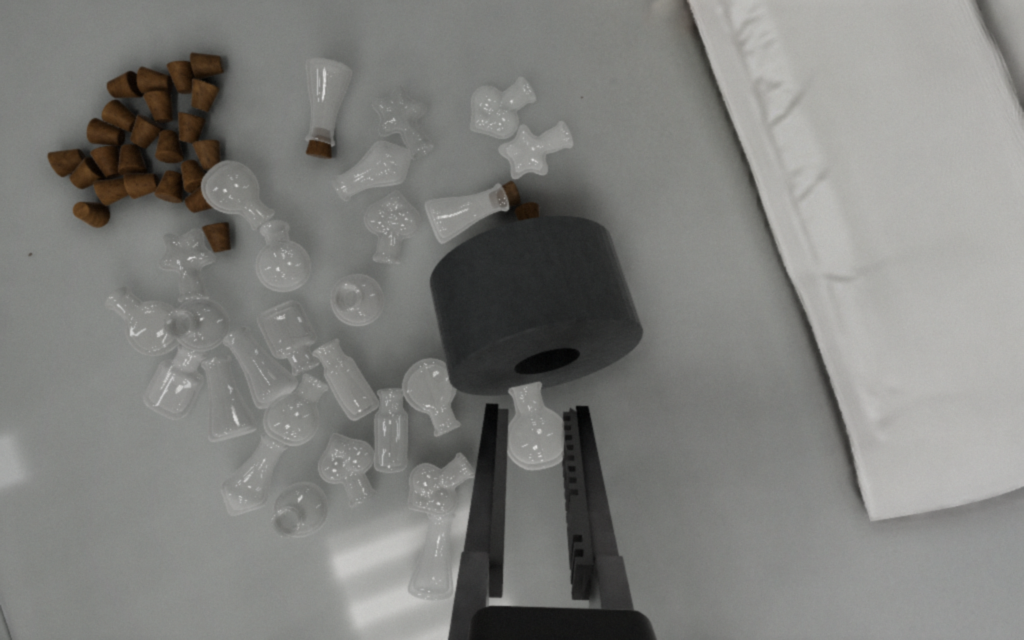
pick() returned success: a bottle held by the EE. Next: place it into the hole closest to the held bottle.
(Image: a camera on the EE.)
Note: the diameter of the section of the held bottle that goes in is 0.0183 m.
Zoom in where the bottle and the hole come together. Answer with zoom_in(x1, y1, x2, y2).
zoom_in(390, 300, 630, 540)
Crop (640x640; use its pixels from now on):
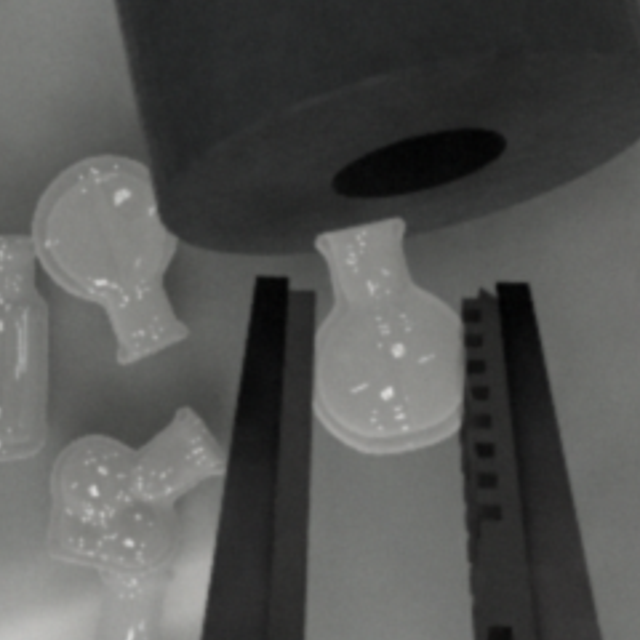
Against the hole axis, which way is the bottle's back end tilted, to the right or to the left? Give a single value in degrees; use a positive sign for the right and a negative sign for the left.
-1
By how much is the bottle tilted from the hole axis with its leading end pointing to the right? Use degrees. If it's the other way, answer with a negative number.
1
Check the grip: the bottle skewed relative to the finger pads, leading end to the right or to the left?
left
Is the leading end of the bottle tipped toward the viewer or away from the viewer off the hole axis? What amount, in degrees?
15° toward
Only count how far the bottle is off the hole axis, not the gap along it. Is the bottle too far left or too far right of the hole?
left
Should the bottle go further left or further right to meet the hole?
right
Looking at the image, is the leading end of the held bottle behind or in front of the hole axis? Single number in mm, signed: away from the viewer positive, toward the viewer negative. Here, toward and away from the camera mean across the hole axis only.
-2.2
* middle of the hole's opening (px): [419, 164]
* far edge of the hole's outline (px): [424, 190]
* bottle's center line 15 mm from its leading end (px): [389, 362]
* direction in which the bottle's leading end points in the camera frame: [-0.23, -0.97, 0.12]
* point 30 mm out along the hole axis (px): [491, 431]
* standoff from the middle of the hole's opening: 5.6 mm
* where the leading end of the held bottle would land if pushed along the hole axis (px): [345, 177]
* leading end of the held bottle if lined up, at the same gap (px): [432, 212]
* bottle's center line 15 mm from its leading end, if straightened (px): [391, 359]
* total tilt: 15°
